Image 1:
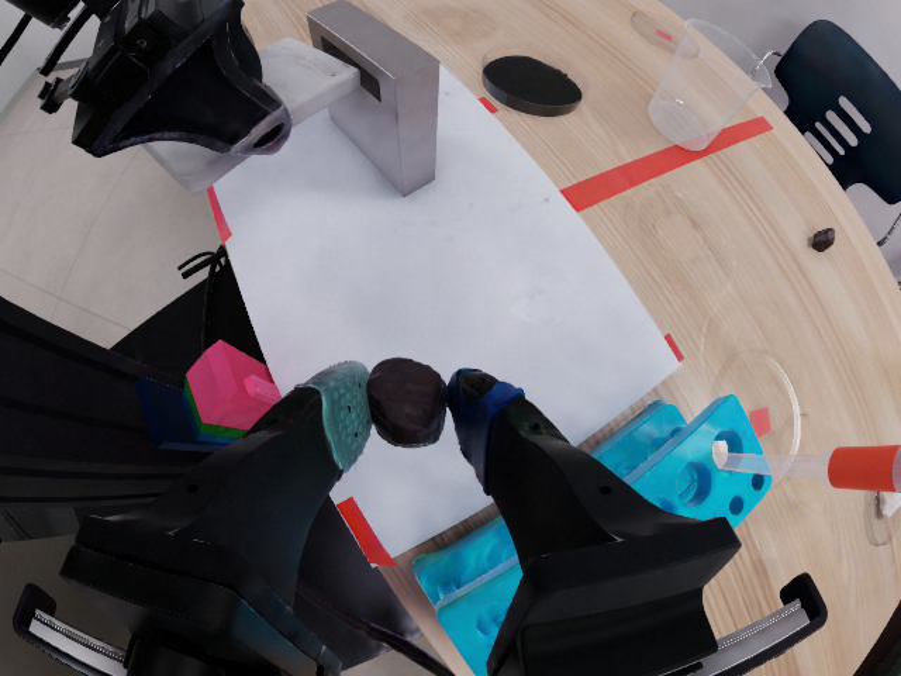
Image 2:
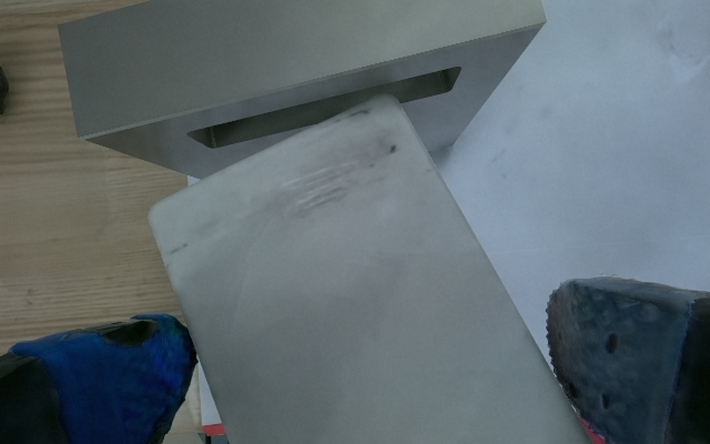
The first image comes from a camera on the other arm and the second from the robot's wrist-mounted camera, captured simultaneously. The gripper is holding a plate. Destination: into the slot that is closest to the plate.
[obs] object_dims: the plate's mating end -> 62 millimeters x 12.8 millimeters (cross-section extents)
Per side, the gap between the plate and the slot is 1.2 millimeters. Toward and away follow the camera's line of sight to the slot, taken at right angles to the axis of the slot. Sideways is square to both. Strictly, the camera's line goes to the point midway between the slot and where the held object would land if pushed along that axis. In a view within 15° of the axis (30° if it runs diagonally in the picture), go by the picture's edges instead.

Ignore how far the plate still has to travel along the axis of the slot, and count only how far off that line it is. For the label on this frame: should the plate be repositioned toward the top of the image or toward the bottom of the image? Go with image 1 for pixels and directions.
Bottom
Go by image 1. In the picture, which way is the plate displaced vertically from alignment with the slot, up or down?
Up
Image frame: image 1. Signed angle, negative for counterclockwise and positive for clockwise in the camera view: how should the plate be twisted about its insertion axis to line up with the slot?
-3°
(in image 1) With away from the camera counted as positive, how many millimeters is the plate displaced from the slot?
10 mm
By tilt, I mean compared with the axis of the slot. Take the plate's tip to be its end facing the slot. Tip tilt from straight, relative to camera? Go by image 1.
17° away from the camera.
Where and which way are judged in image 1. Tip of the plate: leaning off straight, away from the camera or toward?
Away
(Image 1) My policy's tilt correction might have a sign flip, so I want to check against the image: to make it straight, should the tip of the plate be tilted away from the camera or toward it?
The tip should be tilted toward the camera.
